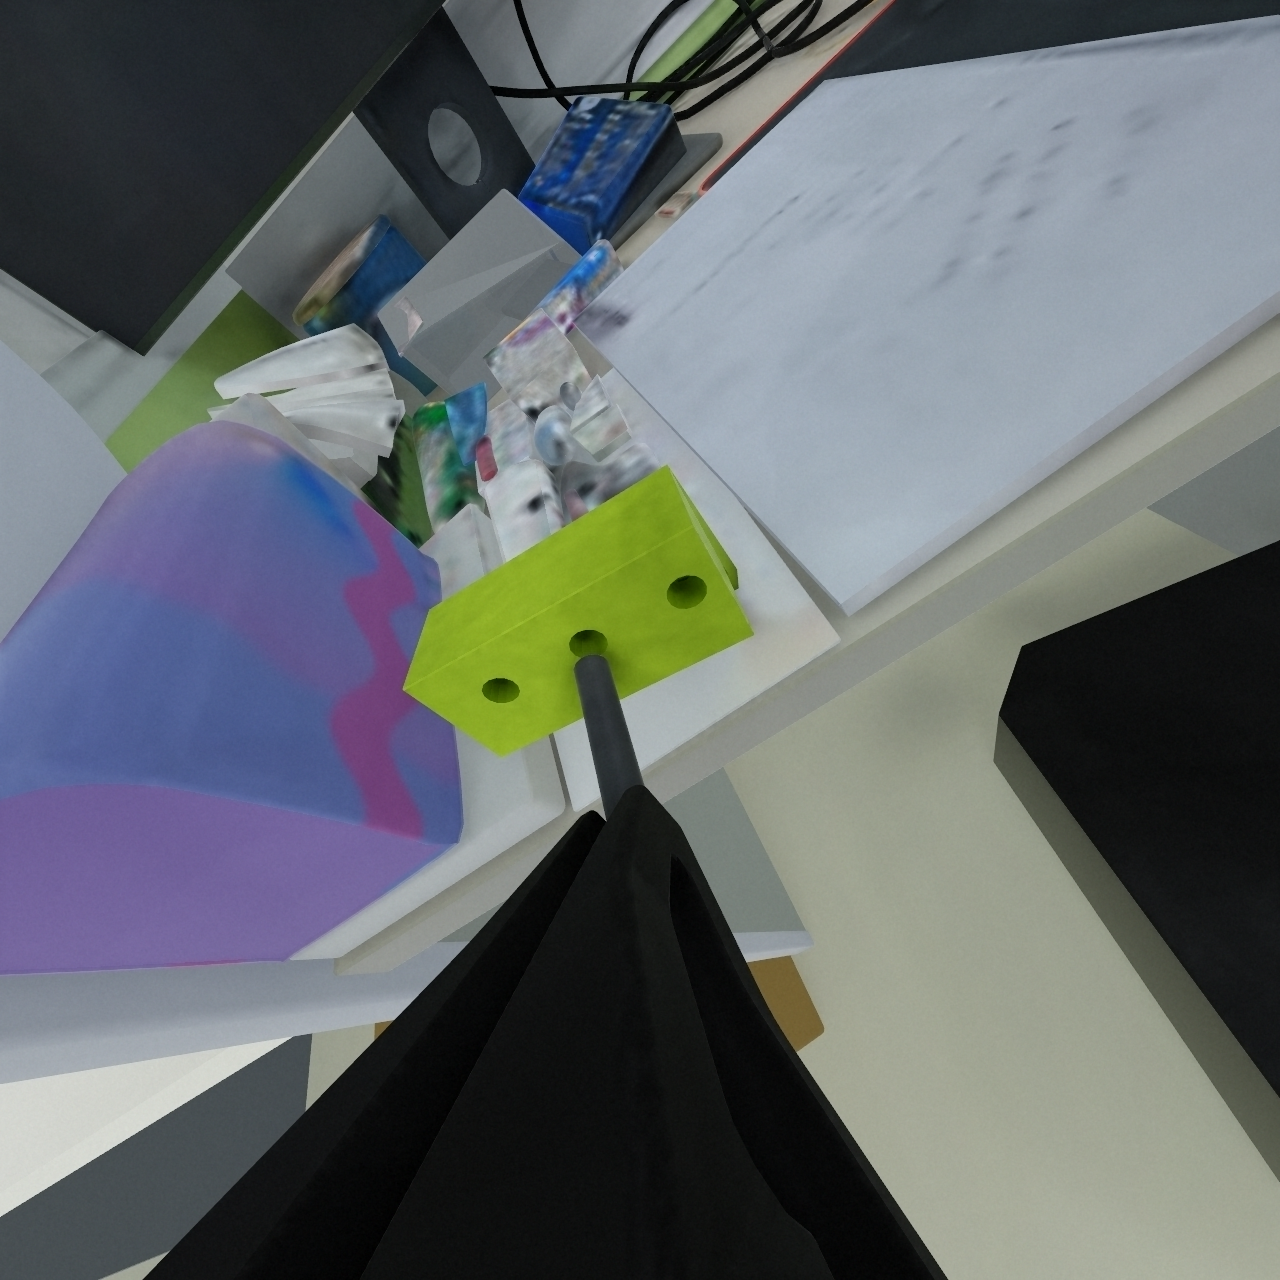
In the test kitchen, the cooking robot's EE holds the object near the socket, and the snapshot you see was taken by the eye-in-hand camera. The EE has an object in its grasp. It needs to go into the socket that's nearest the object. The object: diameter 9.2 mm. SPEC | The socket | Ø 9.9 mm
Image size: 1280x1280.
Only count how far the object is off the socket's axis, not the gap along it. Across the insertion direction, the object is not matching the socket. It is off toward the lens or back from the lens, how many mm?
Back from the lens, 4.4 mm.

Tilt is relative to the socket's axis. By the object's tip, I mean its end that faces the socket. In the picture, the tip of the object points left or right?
left

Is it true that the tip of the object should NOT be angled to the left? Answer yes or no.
yes

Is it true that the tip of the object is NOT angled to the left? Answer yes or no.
no

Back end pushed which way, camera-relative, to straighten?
Toward the camera.
